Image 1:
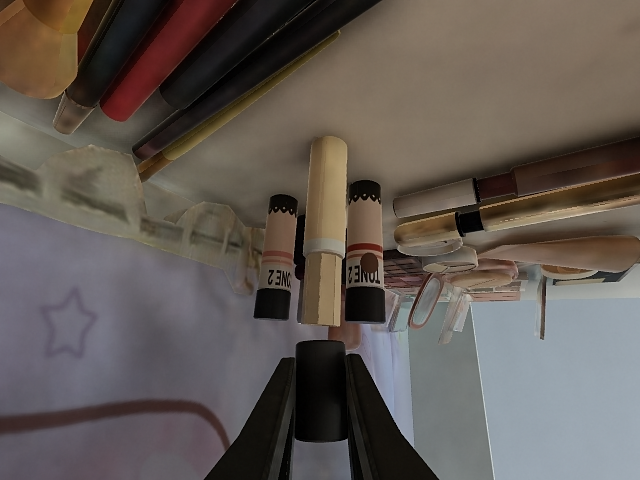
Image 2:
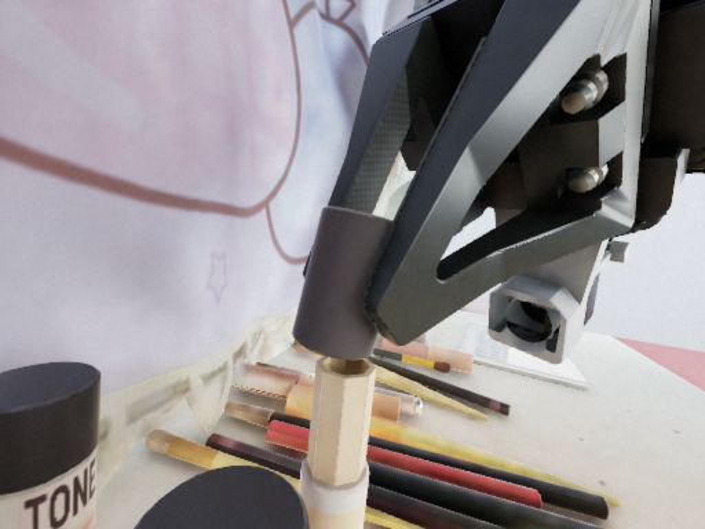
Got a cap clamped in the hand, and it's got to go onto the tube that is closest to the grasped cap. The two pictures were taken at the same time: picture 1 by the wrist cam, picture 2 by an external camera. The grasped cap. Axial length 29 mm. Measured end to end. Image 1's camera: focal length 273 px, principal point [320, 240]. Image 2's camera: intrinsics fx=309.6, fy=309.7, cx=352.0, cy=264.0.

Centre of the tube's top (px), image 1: [320, 325]
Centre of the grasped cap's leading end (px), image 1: [320, 343]
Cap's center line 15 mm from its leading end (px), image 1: [321, 388]
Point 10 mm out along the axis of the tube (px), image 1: [319, 354]
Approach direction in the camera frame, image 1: [0.05, -0.94, 0.34]
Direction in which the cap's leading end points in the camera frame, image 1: [-0.01, -0.89, 0.46]
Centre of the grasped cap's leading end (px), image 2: [332, 343]
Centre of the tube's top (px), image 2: [346, 364]
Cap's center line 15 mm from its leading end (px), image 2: [348, 278]
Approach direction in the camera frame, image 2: [-0.11, 0.99, 0.10]
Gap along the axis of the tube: 6.1 mm
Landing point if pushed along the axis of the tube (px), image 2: [329, 369]
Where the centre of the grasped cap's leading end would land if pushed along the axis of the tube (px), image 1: [321, 326]

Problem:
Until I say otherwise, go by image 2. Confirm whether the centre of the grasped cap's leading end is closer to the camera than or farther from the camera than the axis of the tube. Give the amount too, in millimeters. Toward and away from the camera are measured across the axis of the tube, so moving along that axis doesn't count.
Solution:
3.4 mm closer

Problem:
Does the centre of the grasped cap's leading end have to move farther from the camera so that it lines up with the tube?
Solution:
Yes

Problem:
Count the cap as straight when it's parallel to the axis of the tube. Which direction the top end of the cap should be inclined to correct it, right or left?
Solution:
It should be inclined to the left.

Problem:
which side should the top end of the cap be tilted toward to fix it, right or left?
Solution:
left

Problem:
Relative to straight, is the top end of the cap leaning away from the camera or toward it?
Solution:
It leans 2 degrees away from the camera.
